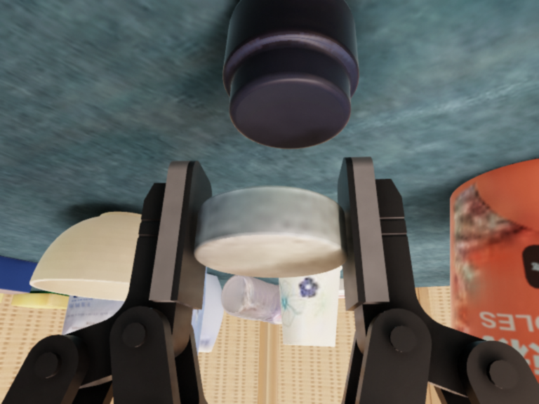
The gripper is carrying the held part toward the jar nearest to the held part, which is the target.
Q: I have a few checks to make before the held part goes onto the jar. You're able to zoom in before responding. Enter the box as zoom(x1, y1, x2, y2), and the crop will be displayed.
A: zoom(150, 30, 410, 290)
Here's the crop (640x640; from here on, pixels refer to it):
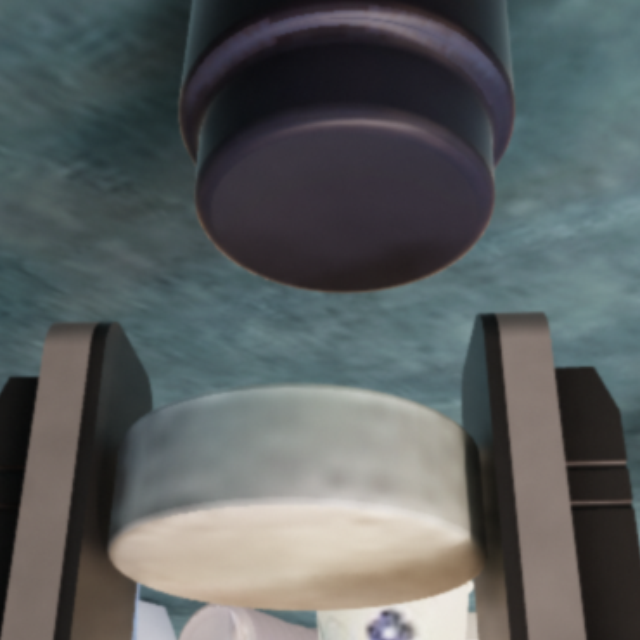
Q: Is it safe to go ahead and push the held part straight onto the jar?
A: No. Tilt the held part's back end 3° further from the camera, pivoting on its leading end. Shift the held part 4.0 mm to the right and 8.5 mm nearer to the camera. Then push it straight on.
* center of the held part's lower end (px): [298, 462]
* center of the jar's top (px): [342, 222]
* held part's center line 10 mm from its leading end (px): [297, 547]
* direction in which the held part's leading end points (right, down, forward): [0.02, -0.91, 0.42]
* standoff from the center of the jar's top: 26.4 mm
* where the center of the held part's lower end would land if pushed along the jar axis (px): [307, 262]
